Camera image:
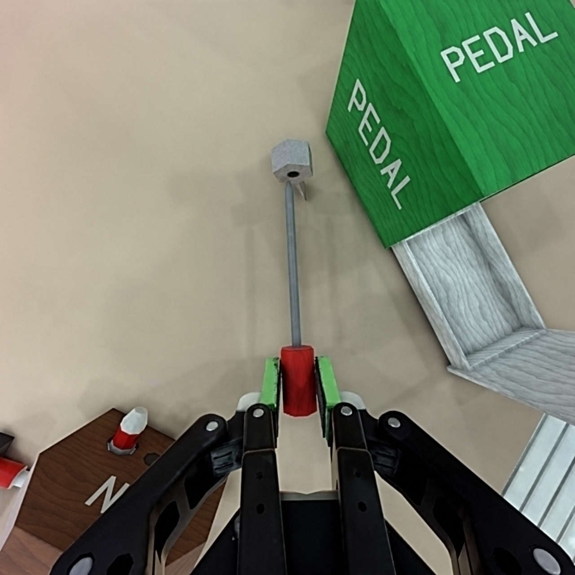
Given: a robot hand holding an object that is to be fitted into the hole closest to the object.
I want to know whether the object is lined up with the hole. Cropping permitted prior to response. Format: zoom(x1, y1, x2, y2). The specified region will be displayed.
zoom(230, 150, 330, 250)
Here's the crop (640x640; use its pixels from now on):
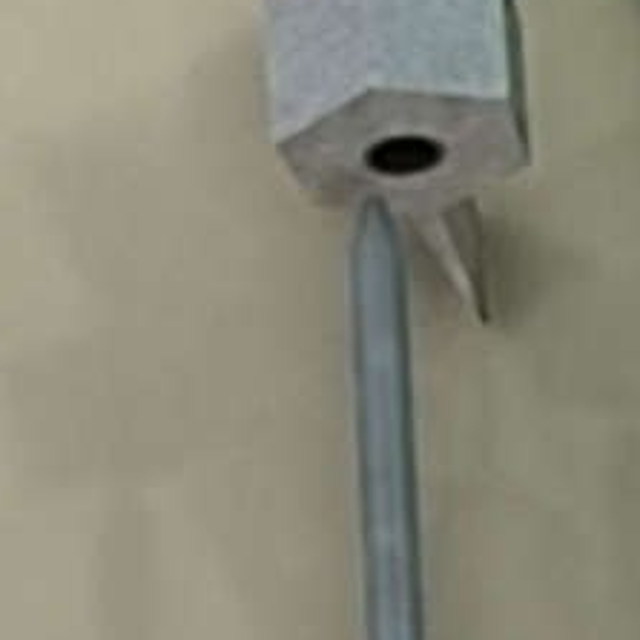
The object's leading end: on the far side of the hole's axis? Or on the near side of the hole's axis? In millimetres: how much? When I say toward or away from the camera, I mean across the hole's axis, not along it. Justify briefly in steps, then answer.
Leading end at (373, 199), hole at (404, 155)
Gap along the axis ≈ 3.3 mm
Pushed straight in, it lands at (371, 167)
Its miss has a component of 9.2 px to the far side
Scale that way ≈ 4.98 px/mm
Offset = 9.2 / 4.98 = 1.8 mm
Answer: 1.8 mm to the far side
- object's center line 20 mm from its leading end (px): (382, 389)
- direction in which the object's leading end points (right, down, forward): [-0.05, -1.00, 0.08]
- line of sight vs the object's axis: 62 degrees
